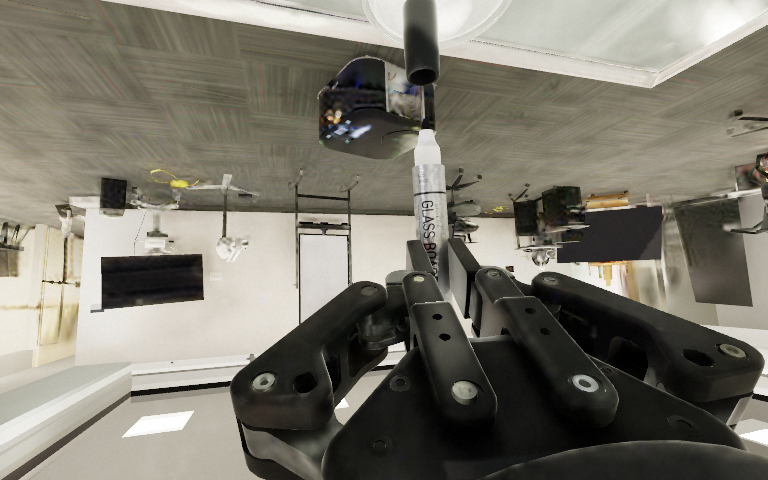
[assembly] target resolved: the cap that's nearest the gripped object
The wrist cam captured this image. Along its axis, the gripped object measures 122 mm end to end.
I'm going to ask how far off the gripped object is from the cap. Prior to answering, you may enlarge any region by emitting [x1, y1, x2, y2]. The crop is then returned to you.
[360, 10, 510, 160]
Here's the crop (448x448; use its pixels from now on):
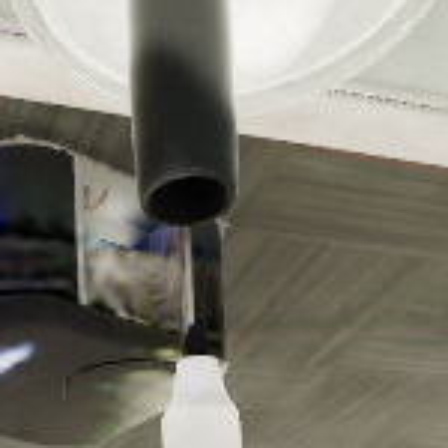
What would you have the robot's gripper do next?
Swing the gripped object's rear end 6° to the near side, pivoting on its leading end. Then guide it straight in.
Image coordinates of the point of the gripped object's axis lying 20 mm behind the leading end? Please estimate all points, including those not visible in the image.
[201, 445]
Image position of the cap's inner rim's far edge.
[189, 223]
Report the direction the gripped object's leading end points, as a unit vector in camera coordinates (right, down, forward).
[-0.06, -1.00, 0.03]
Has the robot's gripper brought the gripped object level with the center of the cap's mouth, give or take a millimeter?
No
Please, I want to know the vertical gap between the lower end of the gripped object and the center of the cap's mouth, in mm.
20.4 mm
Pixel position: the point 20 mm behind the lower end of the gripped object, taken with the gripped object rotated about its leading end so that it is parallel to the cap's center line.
[201, 441]
